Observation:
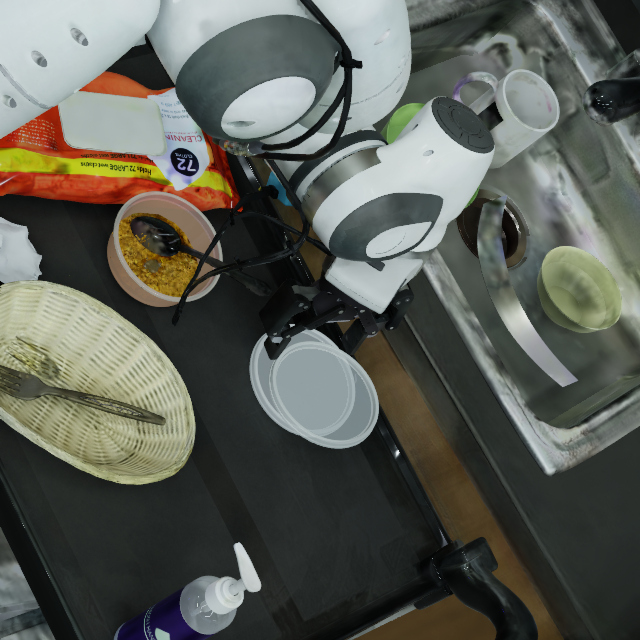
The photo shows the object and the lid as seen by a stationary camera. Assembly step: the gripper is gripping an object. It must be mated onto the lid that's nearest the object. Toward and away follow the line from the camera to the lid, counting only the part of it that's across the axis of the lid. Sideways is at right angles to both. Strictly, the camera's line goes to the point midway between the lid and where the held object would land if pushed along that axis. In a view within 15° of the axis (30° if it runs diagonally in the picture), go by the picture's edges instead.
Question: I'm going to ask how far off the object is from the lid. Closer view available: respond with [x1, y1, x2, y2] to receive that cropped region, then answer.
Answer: [240, 300, 490, 550]
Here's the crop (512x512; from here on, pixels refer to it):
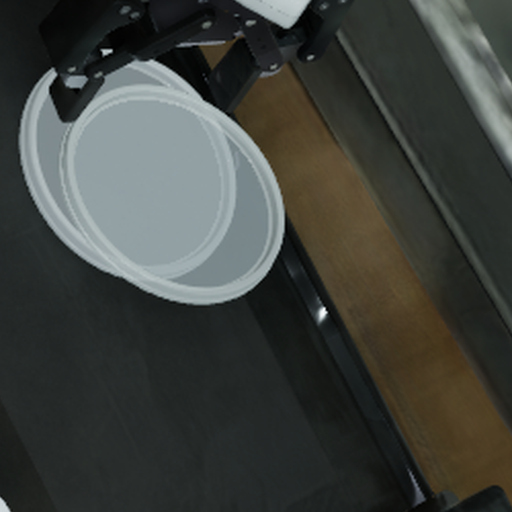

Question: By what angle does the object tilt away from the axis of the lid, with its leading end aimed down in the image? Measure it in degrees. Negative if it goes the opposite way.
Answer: 9
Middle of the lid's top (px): (134, 159)
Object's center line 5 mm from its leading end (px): (174, 190)
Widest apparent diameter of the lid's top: 242 px
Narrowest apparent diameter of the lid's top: 186 px
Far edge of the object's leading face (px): (243, 143)
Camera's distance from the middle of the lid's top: 186.1 cm
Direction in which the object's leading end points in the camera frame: [-0.45, 0.54, 0.71]
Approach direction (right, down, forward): [-0.52, 0.39, 0.76]
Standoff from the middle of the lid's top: 11.4 mm
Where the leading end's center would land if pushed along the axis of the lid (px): (157, 204)
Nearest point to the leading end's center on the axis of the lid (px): (147, 151)
